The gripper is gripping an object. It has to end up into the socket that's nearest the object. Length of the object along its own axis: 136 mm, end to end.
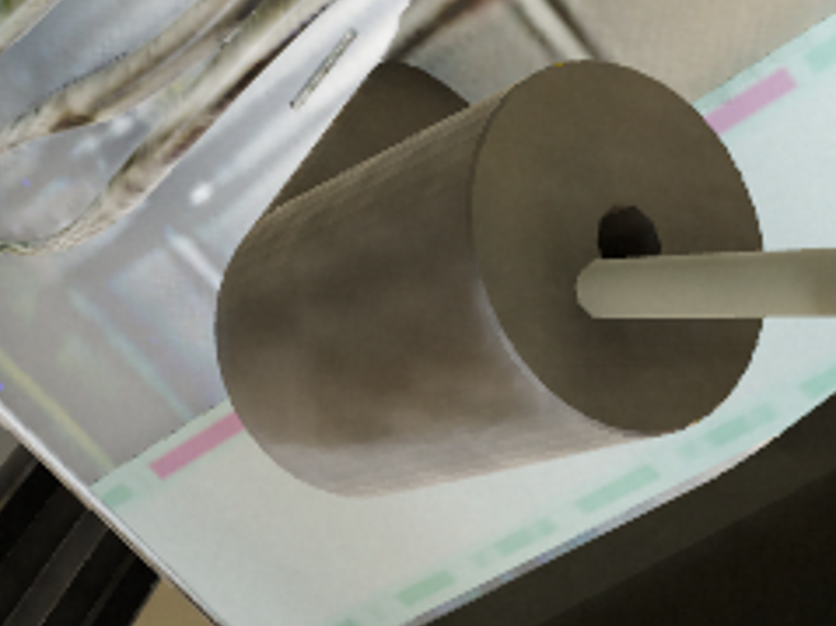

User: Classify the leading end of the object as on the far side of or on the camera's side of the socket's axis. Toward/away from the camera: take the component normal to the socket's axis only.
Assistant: Camera's side
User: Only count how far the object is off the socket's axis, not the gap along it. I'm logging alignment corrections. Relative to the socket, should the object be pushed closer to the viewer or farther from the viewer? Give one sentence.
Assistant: It should be pushed farther from the viewer.
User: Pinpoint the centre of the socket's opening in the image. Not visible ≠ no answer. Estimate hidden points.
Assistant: (629, 244)
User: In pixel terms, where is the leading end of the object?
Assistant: (595, 289)
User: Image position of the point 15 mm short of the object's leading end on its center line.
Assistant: (710, 286)
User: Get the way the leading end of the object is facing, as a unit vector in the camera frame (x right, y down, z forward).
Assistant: [-0.64, -0.02, 0.77]
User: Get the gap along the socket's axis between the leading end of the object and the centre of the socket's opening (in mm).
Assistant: 2.1
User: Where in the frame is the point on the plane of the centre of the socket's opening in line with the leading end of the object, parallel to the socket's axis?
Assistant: (581, 294)
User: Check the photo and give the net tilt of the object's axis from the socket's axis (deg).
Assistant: 11
